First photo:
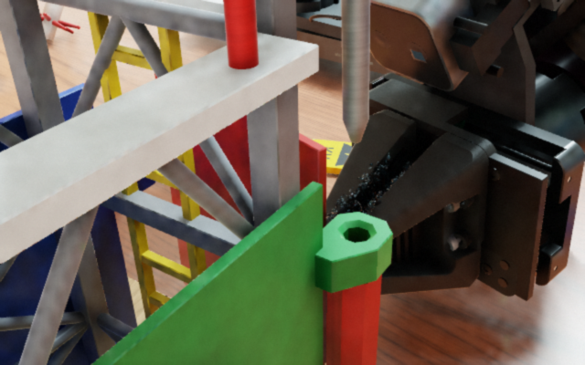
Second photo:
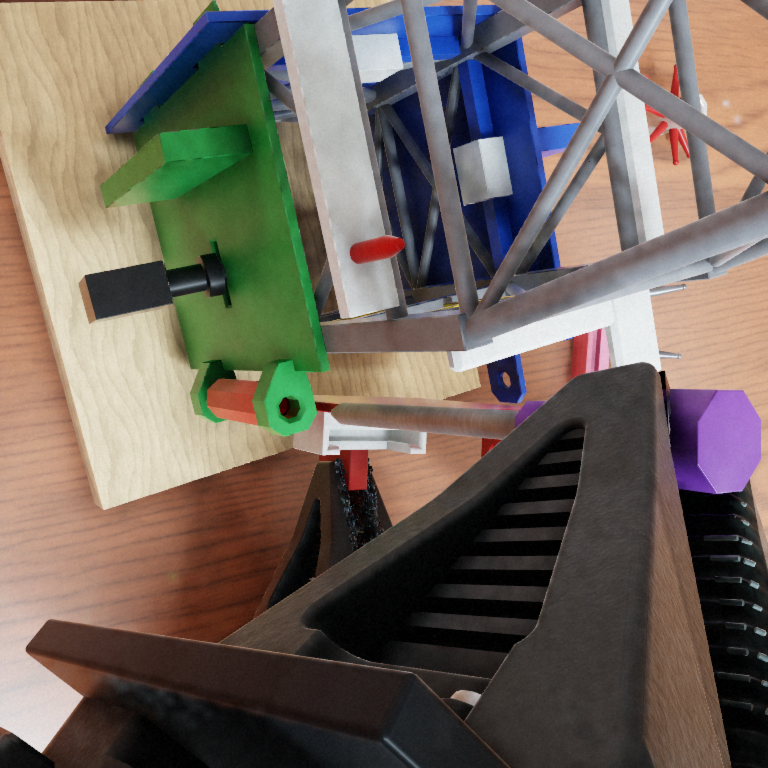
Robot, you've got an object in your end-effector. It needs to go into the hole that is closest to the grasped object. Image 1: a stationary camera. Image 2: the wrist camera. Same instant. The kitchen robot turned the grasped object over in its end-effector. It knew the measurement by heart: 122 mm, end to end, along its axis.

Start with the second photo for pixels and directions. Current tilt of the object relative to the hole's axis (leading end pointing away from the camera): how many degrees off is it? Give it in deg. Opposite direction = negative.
-1

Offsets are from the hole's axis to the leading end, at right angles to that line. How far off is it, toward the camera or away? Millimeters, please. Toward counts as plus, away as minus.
-2 mm

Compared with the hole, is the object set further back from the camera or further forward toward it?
Further back

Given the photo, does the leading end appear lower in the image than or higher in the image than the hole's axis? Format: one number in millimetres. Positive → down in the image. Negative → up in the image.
0

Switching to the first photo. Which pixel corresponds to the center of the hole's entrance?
[356, 231]

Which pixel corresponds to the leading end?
[355, 141]

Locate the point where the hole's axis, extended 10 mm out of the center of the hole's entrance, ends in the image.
[358, 197]

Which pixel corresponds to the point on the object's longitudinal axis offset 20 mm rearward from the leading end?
[355, 60]

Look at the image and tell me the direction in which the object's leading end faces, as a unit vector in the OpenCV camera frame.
[0.05, 0.85, 0.53]

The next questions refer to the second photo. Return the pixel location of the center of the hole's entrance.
[291, 407]

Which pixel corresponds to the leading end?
[333, 412]

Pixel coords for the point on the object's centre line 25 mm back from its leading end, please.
[381, 416]

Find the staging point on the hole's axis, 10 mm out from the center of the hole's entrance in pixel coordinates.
[305, 409]

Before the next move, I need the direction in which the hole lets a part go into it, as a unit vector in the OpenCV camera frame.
[-0.51, -0.03, 0.86]

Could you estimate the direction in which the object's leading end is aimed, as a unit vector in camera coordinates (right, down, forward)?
[-0.53, 0.00, 0.85]

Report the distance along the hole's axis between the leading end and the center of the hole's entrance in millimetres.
25 mm

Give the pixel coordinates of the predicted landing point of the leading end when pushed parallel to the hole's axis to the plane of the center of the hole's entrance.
[296, 408]

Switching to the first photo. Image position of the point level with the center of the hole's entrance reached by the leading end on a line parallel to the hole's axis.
[353, 228]
